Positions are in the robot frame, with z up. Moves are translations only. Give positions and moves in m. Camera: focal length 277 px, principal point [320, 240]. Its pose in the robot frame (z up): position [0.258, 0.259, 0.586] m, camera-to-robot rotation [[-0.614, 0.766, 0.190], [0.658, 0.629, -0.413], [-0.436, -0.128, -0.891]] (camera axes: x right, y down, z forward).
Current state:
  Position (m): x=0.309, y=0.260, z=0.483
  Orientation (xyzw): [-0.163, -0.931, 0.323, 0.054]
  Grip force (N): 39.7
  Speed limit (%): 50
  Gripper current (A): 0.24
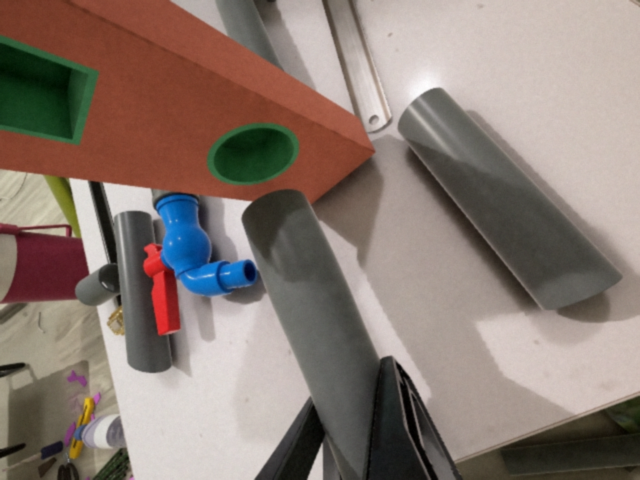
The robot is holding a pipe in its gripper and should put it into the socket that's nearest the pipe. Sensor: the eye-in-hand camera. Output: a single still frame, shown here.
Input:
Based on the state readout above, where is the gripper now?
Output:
x=0.309, y=0.260, z=0.483

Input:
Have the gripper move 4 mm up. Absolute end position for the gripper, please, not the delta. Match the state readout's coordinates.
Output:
x=0.309, y=0.260, z=0.487
